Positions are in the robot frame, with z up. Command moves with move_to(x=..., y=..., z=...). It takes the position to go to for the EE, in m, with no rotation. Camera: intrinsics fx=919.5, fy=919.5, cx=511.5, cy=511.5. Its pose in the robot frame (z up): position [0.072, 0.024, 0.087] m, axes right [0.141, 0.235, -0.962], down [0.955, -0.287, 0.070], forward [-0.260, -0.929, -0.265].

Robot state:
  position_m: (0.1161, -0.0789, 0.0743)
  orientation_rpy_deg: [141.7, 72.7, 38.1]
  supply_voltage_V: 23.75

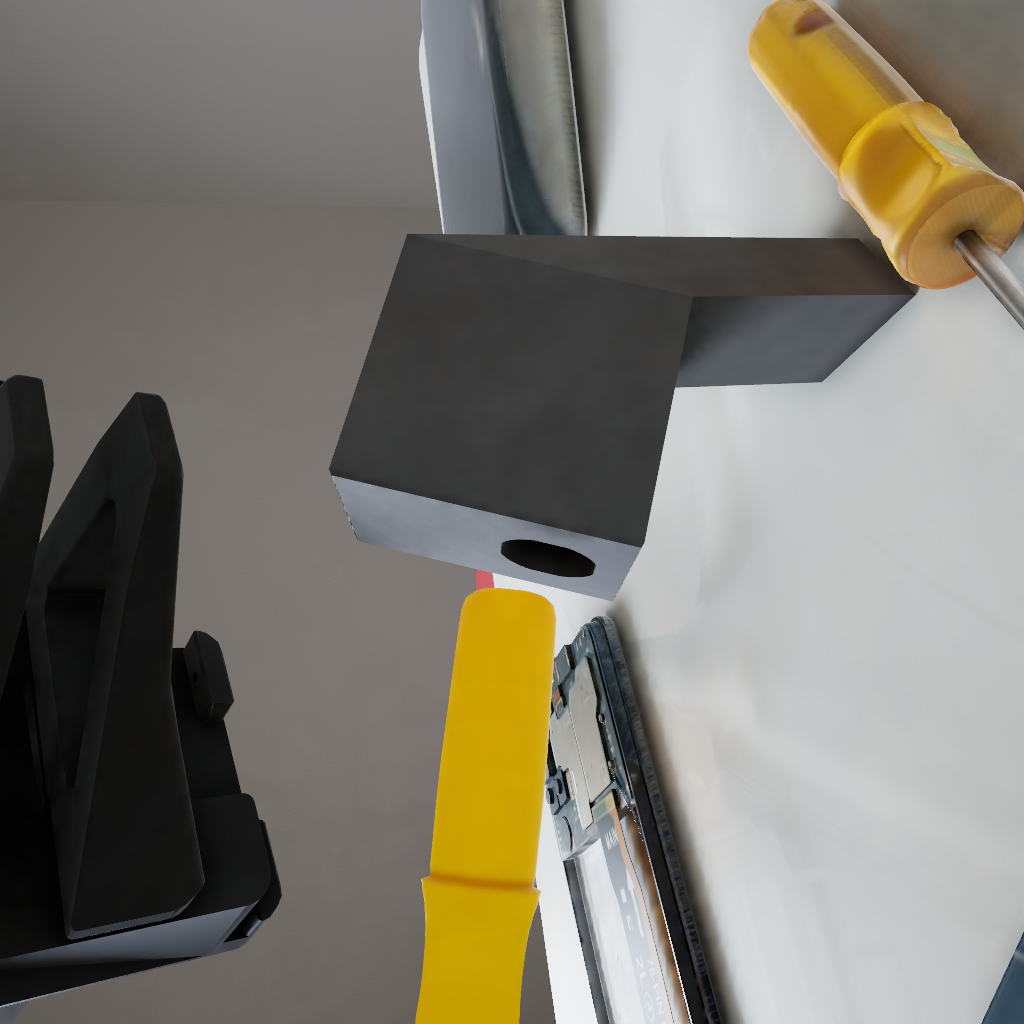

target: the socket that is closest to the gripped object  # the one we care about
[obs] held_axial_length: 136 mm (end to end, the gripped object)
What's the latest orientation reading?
[141.7, 72.7, 38.1]
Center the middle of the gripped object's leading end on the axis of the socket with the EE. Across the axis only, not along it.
move_to(x=0.1178, y=-0.0854, z=0.0700)
